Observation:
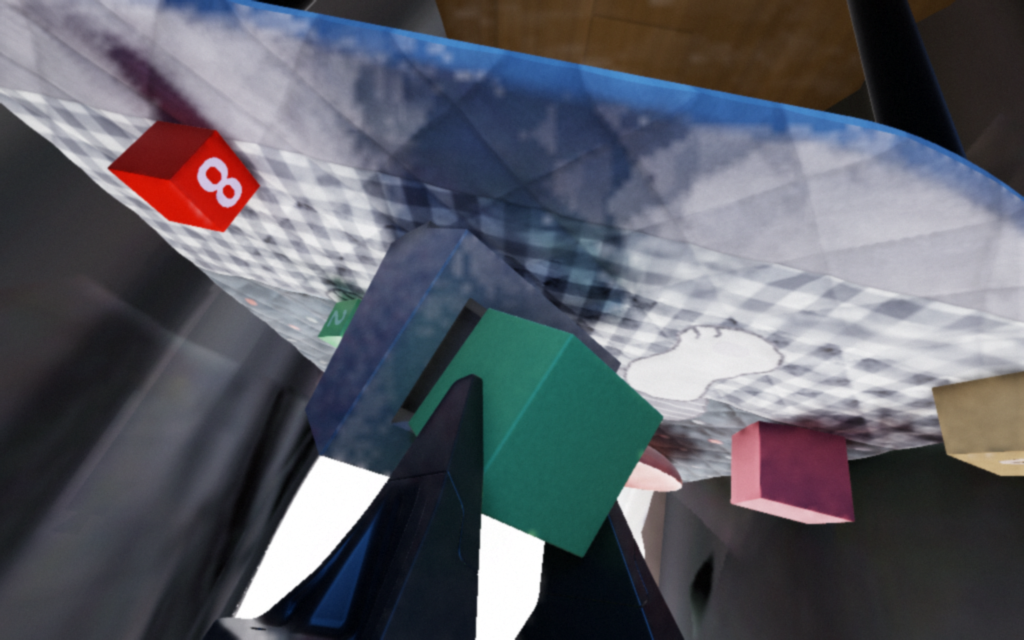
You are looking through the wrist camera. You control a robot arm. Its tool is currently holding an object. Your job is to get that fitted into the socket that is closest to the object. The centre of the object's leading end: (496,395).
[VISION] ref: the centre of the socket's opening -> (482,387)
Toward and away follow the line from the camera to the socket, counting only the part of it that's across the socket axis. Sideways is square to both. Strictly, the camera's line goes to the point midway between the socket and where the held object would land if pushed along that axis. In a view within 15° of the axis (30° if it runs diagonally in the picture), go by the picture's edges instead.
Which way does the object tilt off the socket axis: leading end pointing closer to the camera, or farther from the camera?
Farther
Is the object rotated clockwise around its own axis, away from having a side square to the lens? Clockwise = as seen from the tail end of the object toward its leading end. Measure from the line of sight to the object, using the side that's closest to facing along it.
No
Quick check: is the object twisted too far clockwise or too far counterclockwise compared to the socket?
clockwise
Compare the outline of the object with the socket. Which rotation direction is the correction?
Counterclockwise
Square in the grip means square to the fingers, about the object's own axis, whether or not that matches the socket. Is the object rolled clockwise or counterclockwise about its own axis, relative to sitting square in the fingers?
Clockwise
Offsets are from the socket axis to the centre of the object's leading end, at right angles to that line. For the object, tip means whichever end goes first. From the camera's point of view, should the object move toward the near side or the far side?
Toward the near side.
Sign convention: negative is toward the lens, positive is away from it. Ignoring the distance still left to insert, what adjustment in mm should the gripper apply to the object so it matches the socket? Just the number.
-4.6
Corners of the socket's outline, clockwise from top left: (469,297), (554,359), (493,465), (390,423)
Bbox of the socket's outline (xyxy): [390, 297, 554, 465]
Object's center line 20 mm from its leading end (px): (523,414)
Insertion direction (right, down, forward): [-0.55, -0.20, 0.81]
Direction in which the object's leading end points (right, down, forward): [-0.49, -0.16, 0.86]
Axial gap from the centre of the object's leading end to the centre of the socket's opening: 4.4 mm
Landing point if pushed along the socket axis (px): (491,391)
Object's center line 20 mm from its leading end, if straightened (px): (526,416)
